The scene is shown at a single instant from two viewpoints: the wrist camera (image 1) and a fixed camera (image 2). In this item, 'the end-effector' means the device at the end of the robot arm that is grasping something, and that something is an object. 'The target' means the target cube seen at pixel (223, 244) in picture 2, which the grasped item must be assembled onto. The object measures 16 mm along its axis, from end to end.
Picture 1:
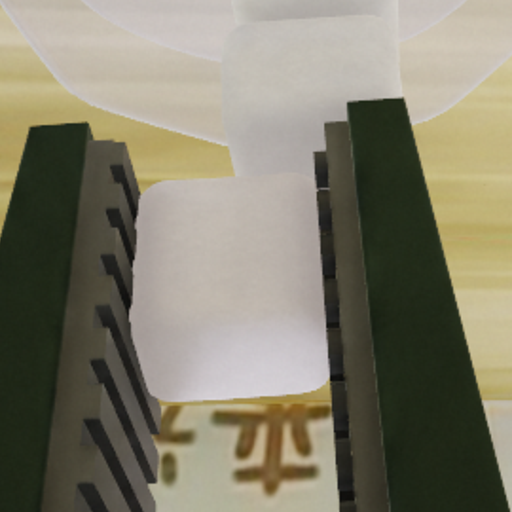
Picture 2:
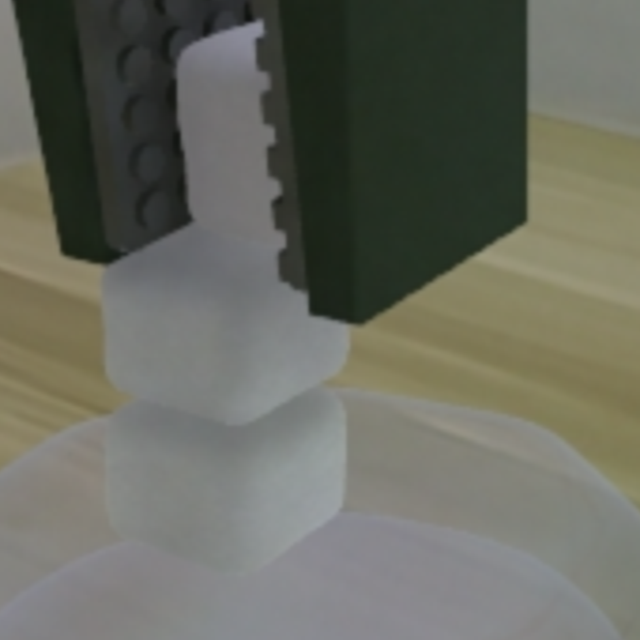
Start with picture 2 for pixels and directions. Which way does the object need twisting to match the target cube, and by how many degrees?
Counterclockwise, 3°
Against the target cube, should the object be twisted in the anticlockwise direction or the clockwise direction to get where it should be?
anticlockwise
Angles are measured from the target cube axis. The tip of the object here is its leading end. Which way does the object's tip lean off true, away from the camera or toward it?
Away
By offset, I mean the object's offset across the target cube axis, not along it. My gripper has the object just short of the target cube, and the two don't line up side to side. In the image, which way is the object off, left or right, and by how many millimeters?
Right, 6.6 mm
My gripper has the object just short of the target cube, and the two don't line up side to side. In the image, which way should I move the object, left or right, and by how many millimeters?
Left, 6.6 mm
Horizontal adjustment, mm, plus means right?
-6.6 mm
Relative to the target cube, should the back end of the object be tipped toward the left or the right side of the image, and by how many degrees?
Toward the right side, 3 degrees
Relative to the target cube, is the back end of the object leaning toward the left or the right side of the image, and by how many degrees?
Toward the left side, 3 degrees
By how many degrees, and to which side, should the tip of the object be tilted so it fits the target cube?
3° to the left
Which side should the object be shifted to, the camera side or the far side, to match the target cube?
The far side, 4.2 mm.
